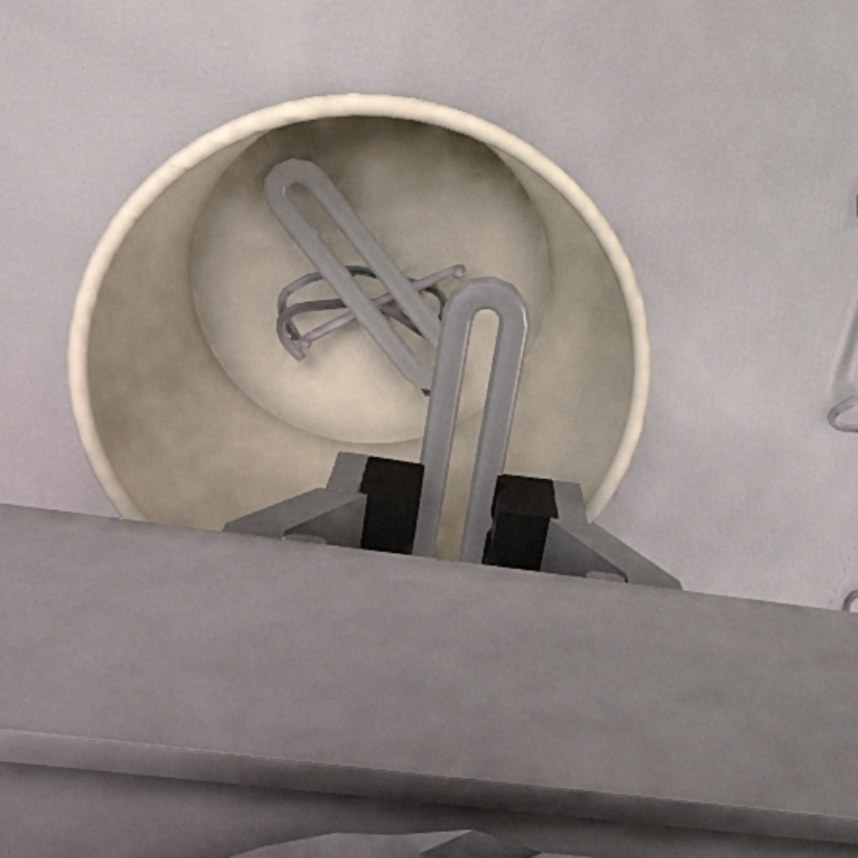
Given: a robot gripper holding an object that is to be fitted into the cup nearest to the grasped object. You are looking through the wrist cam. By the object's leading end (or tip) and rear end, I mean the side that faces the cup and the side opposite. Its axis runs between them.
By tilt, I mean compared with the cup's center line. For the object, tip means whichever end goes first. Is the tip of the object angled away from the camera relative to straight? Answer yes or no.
yes
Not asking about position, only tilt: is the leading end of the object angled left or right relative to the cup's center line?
Right
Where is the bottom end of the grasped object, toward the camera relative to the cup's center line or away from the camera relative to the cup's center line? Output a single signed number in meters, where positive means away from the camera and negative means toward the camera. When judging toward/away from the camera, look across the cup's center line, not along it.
0.010
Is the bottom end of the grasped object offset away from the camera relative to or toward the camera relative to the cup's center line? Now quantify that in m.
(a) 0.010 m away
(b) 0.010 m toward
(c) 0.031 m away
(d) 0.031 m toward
a
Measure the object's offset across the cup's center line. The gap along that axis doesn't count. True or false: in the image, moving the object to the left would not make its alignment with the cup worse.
True
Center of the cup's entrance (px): (372, 390)
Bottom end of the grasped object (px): (464, 444)
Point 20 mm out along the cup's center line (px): (371, 442)
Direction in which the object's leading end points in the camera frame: [-0.06, -0.32, 0.95]
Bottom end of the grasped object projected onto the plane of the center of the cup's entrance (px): (463, 437)
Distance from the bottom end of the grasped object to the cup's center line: 0.018 m
